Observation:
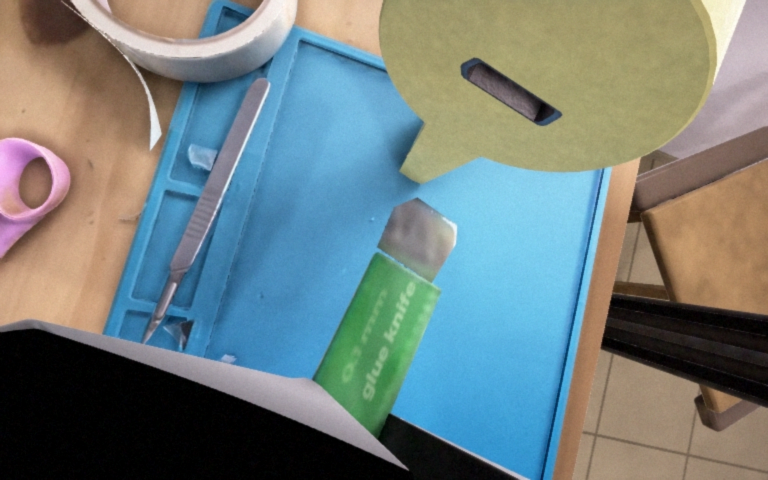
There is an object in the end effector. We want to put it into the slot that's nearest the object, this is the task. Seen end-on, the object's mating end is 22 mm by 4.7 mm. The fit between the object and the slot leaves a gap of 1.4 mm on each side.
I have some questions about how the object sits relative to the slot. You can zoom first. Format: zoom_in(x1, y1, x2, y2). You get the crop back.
zoom_in(210, 0, 680, 470)
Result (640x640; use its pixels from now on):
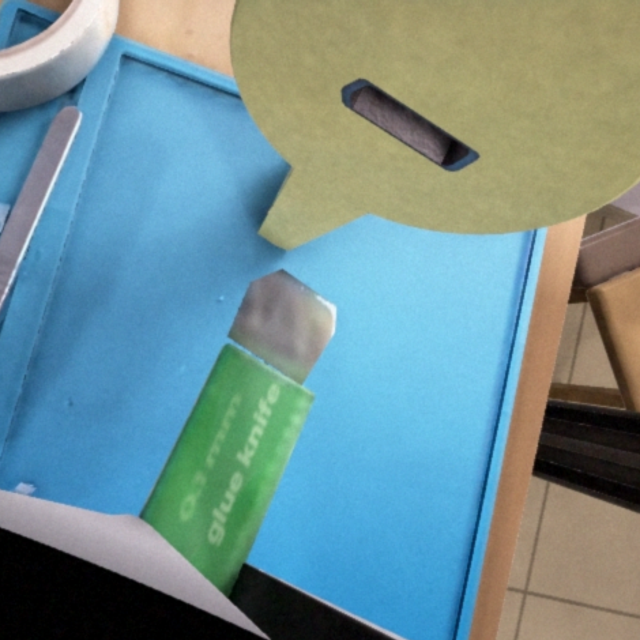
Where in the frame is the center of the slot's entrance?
(406, 127)
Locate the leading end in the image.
(308, 283)
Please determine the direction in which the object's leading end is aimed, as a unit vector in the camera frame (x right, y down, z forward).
[0.44, -0.89, 0.14]
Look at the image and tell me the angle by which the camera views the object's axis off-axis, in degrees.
73
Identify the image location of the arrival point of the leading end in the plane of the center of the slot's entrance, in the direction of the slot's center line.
(373, 147)
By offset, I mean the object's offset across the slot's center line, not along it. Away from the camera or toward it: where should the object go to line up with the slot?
Toward it
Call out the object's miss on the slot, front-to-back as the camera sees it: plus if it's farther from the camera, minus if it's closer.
+9.7 mm
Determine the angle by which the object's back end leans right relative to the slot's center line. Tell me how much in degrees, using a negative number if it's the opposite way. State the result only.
1
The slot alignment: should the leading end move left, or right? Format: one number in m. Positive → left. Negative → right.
-0.0041
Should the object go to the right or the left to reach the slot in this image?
The right
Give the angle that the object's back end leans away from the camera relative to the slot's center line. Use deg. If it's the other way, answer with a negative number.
-1
